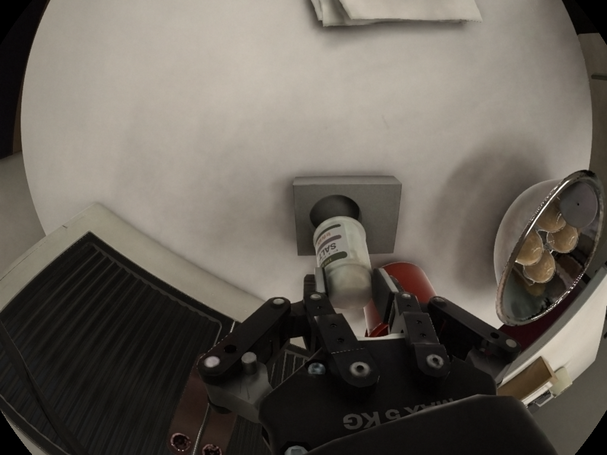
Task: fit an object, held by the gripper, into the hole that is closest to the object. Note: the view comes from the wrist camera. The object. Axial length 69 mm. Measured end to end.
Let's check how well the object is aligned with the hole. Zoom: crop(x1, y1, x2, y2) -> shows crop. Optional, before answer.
crop(270, 150, 440, 320)
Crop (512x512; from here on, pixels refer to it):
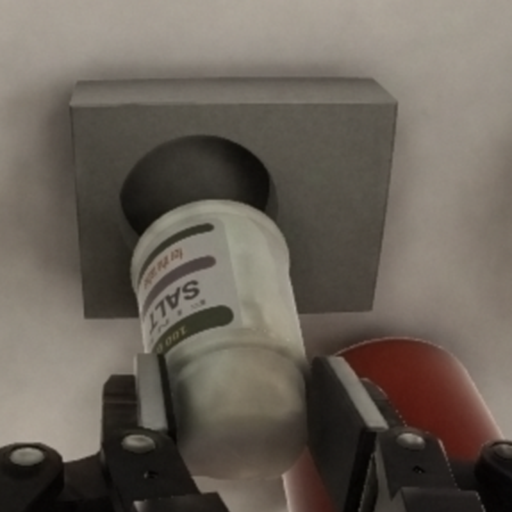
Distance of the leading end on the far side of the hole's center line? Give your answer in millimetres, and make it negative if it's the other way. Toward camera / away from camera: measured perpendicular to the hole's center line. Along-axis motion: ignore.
14.1
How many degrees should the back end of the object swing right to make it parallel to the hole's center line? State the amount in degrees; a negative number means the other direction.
-1
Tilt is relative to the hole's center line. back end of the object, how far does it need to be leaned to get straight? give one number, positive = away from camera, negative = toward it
-8°
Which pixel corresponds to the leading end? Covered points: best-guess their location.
(209, 264)
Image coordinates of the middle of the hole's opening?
(198, 211)
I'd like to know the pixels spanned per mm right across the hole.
3.6
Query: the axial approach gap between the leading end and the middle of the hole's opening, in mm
6.0 mm
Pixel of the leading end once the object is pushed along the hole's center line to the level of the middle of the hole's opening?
(208, 254)
